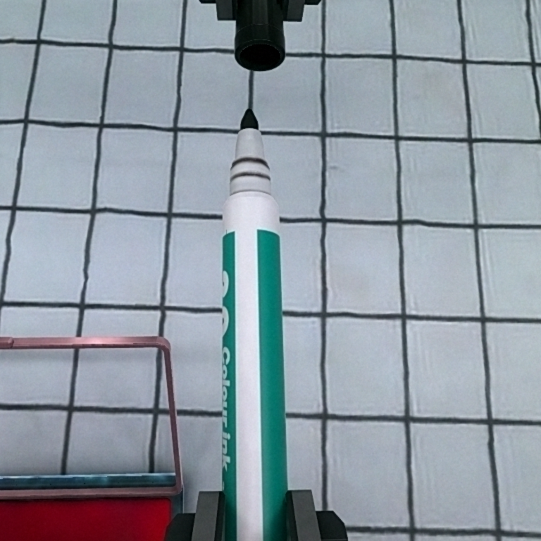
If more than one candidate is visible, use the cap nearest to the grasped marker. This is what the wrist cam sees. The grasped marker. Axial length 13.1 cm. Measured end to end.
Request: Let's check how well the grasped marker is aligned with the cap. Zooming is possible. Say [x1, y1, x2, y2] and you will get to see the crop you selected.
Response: [110, 0, 340, 230]
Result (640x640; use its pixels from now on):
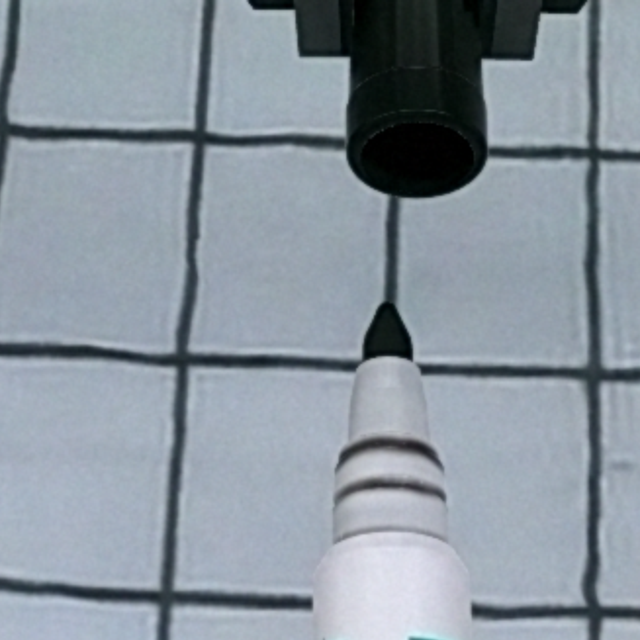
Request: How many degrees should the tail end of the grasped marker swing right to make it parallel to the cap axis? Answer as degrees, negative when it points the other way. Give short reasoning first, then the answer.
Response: Leading end at (386, 304)
30 mm back along its center line: (391, 564)
If it were straight, that would be at (389, 562)
The difference has a component of 1.3 px right
At about 9.76 px/mm, that's 1.3 / 9.76 = 0.1 mm
Its tail end leans asin(0.1 / 30) = 0° that way
Final answer: 0
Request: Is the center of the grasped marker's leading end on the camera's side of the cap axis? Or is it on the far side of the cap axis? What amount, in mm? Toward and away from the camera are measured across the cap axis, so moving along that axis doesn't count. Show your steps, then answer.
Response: Leading end at (386, 304), cap at (417, 158)
Gap along the axis ≈ 20.9 mm
Pushed straight in, it lands at (385, 138)
Its miss has a component of 20.5 px towards the camera
Scale that way ≈ 5.58 px/mm
Offset = 20.5 / 5.58 = 3.7 mm
Final answer: Camera's side, 3.7 mm
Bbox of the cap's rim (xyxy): [360, 123, 473, 192]
